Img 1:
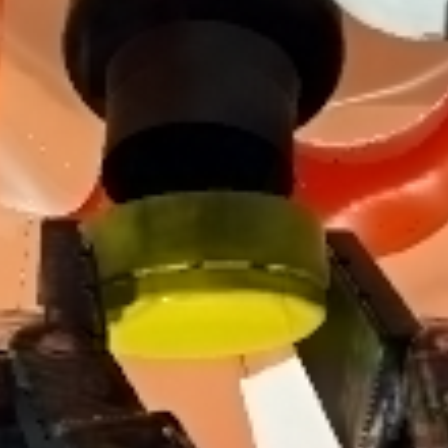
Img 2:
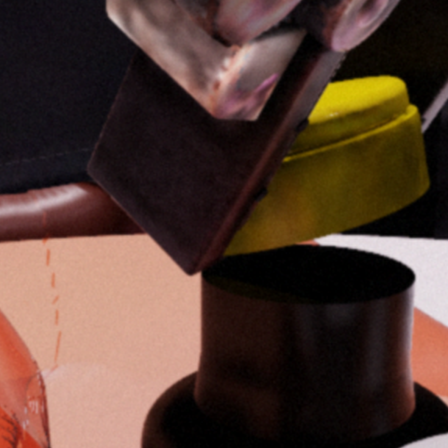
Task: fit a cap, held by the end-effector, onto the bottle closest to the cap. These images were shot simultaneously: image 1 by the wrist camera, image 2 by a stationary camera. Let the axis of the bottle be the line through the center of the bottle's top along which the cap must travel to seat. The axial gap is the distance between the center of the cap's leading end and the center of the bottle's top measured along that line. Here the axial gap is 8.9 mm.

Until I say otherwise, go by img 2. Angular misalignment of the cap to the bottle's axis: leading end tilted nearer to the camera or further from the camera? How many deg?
0°
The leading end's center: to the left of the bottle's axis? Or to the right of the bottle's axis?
left
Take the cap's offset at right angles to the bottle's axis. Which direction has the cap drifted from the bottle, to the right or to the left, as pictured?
It has drifted to the left.
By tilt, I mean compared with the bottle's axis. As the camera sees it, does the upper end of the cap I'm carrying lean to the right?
No
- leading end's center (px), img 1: (198, 237)
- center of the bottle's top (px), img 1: (198, 182)
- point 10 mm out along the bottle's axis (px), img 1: (195, 235)
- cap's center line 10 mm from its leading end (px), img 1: (200, 299)
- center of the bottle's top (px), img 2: (306, 271)
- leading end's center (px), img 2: (291, 211)
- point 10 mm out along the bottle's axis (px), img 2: (308, 204)
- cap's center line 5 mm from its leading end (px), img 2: (283, 177)
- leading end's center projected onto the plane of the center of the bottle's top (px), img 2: (290, 269)
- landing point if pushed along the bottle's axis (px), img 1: (200, 190)
